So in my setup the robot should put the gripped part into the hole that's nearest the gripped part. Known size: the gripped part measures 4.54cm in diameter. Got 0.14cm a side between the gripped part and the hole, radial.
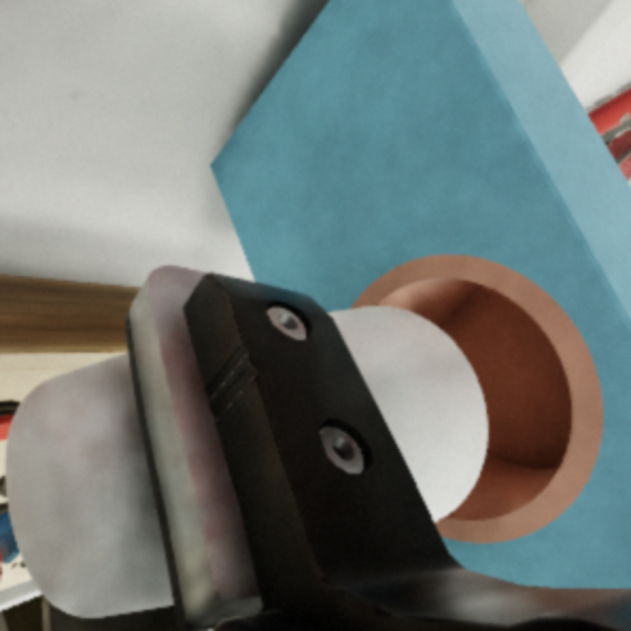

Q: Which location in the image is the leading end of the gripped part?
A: (379, 416)
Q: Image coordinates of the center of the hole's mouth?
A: (438, 400)
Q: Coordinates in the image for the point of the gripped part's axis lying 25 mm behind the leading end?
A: (296, 437)
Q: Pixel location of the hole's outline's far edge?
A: (351, 428)
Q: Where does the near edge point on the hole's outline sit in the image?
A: (561, 361)
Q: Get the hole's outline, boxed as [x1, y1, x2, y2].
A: [344, 278, 571, 519]
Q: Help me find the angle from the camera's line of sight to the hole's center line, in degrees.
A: 32°
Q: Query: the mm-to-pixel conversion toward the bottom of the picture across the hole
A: 5.1
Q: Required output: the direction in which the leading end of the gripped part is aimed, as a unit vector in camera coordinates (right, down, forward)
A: [0.74, -0.08, 0.67]
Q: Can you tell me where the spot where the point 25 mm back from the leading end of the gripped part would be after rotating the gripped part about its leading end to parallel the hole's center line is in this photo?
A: (293, 443)
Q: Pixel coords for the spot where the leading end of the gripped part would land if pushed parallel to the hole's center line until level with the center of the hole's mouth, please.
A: (397, 410)
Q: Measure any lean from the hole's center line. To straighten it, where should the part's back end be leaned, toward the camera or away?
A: It should be leaned away from the camera.
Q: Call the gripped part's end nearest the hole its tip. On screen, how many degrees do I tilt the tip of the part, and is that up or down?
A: 2°, up
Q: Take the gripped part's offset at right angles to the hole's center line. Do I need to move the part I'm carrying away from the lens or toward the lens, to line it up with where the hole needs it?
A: I need to move it toward the lens.
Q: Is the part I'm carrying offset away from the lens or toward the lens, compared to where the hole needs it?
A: It's offset away from the lens.
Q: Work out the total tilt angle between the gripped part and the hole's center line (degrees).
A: 3°
